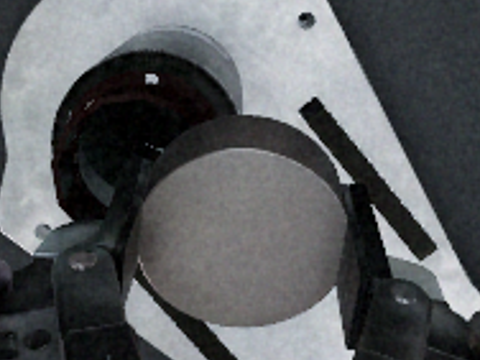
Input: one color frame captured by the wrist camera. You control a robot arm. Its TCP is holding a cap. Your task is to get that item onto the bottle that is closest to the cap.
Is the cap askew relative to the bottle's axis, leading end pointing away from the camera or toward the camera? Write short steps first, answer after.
Leading end at (244, 202)
10 mm back along its center line: (243, 224)
If it were straight, that would be at (244, 217)
The difference has a component of 7.9 px away from the camera
At about 3.65 px/mm, that's 7.9 / 3.65 = 2.2 mm
Its tail end leans asin(2.2 / 10) = 13° that way, so its leading end points toward the camera
So: toward
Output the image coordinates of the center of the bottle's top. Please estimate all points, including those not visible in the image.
(134, 173)
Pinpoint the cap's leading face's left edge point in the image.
(146, 184)
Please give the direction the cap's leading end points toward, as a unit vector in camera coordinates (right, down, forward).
[0.00, -0.36, 0.93]
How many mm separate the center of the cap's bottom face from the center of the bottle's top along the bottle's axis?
9.5 mm
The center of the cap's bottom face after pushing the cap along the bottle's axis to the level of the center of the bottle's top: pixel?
(243, 190)
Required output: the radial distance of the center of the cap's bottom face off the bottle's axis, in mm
31.9 mm
